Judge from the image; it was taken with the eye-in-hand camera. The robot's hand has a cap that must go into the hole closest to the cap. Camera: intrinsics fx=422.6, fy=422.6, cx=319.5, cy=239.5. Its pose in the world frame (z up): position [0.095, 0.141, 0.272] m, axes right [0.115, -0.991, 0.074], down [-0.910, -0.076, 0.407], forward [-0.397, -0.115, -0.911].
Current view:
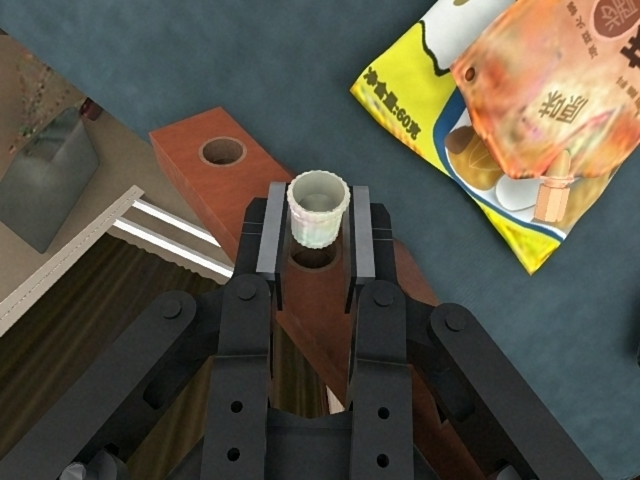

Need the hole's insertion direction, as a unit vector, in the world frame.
[-0.88, -0.09, -0.47]
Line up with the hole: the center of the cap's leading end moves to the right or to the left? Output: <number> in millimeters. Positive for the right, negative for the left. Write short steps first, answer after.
Leading end at [314, 232], hole at [312, 249]
Gap along the axis ≈ 12.5 mm
Pushed straight in, it lands at [313, 252]
Its miss has a component of 0.9 px to the right
Scale that way ≈ 2.63 px/mm
Offset = 0.9 / 2.63 = 0.3 mm
Final answer: -0.3
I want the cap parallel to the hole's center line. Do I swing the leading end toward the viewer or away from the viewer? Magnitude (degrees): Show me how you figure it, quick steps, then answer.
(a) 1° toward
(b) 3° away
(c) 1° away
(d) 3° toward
If it were straight, the cap would be seen about 39° from end-on
It's seen about 36° from end-on
Its back end leans 39 - 36 = 3° toward the viewer, so its leading end points away from the viewer
Final answer: d
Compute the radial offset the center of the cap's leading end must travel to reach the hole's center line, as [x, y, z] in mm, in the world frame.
[0.8, 0.3, -1.5]
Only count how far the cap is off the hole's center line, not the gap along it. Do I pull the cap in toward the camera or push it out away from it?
Push it out away from the camera, 1.7 mm.
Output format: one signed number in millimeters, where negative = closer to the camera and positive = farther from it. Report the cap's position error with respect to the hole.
-1.7
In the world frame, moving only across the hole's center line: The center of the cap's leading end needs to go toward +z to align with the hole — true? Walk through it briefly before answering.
Move to the right ≈ -0.4 mm, along [0.06, -0.99, 0.08]
Move away from the viewer ≈ 1.7 mm, along [0.47, -0.05, -0.88]
z: -0.4 × 0.08 + 1.7 × -0.88 = -1.5 mm
Final answer: no
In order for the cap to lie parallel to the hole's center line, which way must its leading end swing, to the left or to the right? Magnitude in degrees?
0°
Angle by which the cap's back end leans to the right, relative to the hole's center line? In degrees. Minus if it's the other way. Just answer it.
0
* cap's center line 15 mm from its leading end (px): [316, 205]
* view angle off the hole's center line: 37°
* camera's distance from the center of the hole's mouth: 16.1 cm
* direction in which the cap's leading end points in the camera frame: [-0.04, 0.57, 0.82]
